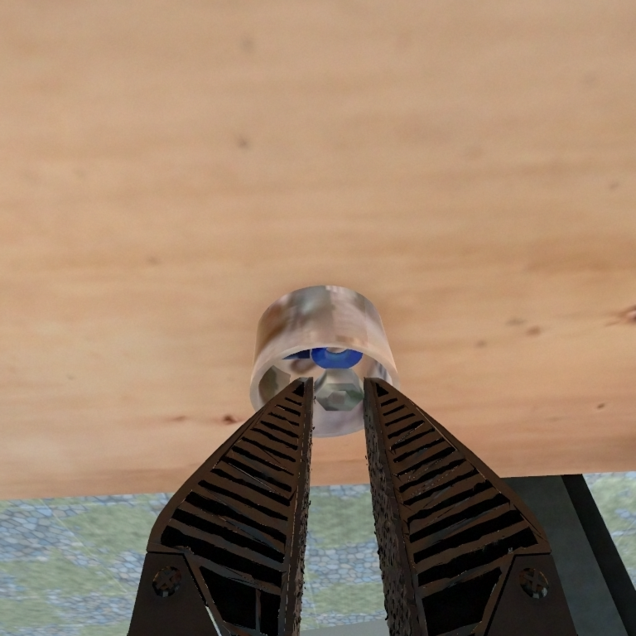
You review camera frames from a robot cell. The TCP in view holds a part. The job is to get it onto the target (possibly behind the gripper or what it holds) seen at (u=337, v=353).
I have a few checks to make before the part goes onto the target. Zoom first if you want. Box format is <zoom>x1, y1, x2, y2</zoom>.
<zoom>240, 240, 420, 420</zoom>
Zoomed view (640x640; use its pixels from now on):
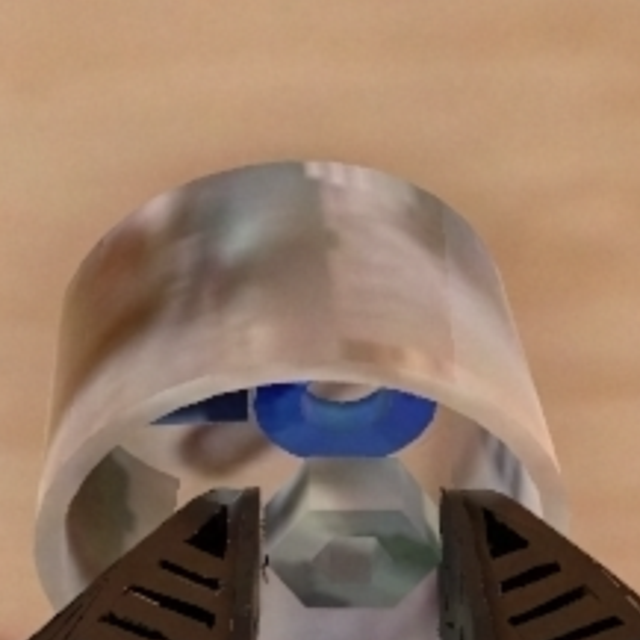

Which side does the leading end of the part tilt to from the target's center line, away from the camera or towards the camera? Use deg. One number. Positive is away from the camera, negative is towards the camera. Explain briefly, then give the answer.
Leading end at x=350, y=507
10 mm back along its center line: x=354, y=616
If it were straight, that would be at x=356, y=617
The difference has a component of 0.9 px towards the camera
At about 8.64 px/mm, that's 0.9 / 8.64 = 0.1 mm
Its back end leans asin(0.1 / 10) = 1° that way, so its leading end points away from the camera
Final answer: +1

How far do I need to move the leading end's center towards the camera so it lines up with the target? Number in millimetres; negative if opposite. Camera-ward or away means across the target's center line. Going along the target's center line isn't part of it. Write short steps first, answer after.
Leading end at x=350, y=507, target at x=345, y=404
Gap along the axis ≈ 19.1 mm
Pushed straight on, it lands at x=339, y=329
Its miss has a component of 74.6 px towards the camera
Scale that way ≈ 8.33 px/mm
Offset = 74.6 / 8.33 = 9.0 mm
Final answer: -9.0
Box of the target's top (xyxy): [253, 338, 437, 465]
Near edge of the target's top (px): x=341, y=337
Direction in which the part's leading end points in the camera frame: [0.00, -0.66, 0.75]
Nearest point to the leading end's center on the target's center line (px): x=356, y=582
